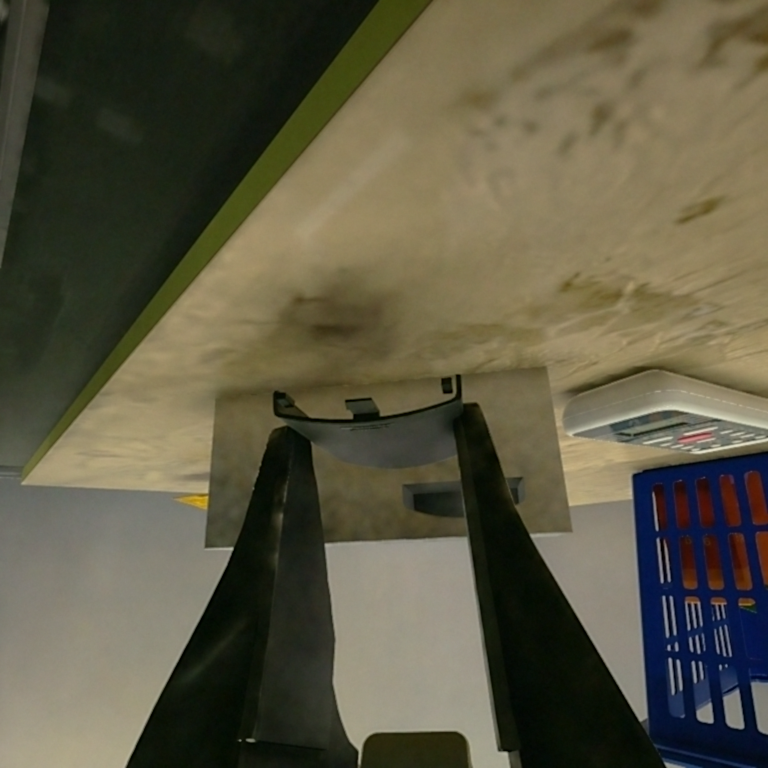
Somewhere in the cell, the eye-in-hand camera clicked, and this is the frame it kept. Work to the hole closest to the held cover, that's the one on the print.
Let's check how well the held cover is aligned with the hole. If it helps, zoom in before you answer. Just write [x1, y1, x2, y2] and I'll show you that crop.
[230, 260, 620, 650]
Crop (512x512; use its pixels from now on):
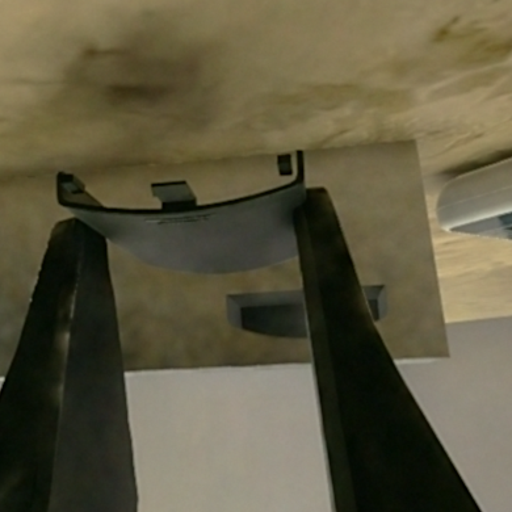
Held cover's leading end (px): (225, 256)
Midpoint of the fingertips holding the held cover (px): (204, 230)
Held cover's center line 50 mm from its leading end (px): (184, 199)
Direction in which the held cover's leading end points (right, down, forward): [0.16, 0.32, 0.93]
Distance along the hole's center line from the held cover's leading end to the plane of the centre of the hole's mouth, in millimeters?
Can't tell exactly from nearly end-on: roughly 26 to 45 mm. A side view would help.
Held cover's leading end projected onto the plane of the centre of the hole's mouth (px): (242, 277)
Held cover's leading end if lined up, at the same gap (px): (301, 299)
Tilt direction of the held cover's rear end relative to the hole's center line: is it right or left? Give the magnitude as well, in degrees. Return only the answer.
Right, 1 degree
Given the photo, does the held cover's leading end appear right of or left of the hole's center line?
Left
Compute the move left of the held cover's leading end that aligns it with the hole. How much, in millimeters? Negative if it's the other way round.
-16.7
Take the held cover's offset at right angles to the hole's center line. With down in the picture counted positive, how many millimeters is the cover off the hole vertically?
-10.0 mm
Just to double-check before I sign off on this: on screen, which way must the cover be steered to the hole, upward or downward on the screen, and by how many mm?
Downward, 10.0 mm
